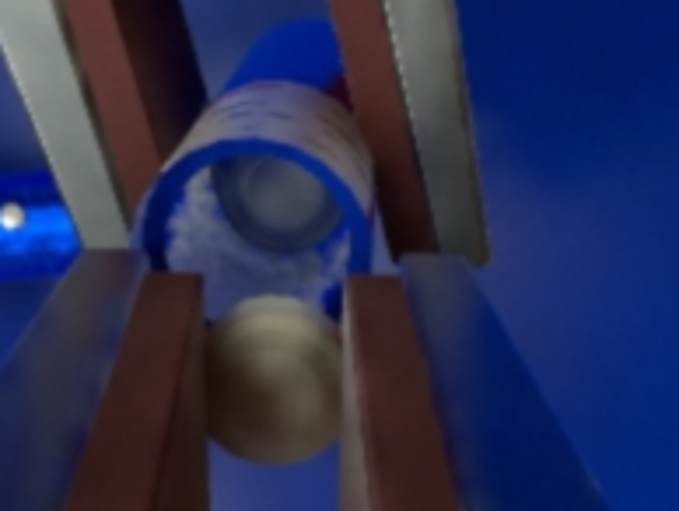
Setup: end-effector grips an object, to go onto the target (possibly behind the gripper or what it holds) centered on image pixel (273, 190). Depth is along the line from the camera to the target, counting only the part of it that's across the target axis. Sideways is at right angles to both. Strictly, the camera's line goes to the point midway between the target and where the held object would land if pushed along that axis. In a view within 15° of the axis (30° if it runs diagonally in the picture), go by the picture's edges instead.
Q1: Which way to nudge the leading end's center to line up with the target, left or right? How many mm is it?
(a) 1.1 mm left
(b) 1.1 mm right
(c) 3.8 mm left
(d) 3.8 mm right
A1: c
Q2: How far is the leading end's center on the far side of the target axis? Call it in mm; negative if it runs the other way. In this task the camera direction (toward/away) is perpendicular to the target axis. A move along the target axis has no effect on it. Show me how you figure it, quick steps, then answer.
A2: Leading end at (274, 371), target at (273, 190)
Gap along the axis ≈ 17.1 mm
Pushed straight on, it lands at (301, 281)
Its miss has a component of 74.8 px away from the camera
Scale that way ≈ 14.73 px/mm
Offset = 74.8 / 14.73 = 5.1 mm
Answer: 5.1
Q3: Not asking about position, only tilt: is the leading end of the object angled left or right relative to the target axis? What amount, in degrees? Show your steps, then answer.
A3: Leading end at (274, 371)
10 mm back along its center line: (269, 444)
If it were straight, that would be at (253, 444)
The difference has a component of 15.3 px right
At about 20.68 px/mm, that's 15.3 / 20.68 = 0.7 mm
Its tail end leans asin(0.7 / 10) = 4° that way, so its leading end points left
Answer: 4° left
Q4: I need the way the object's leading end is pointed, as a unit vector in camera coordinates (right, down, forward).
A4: [-0.04, -0.44, 0.90]
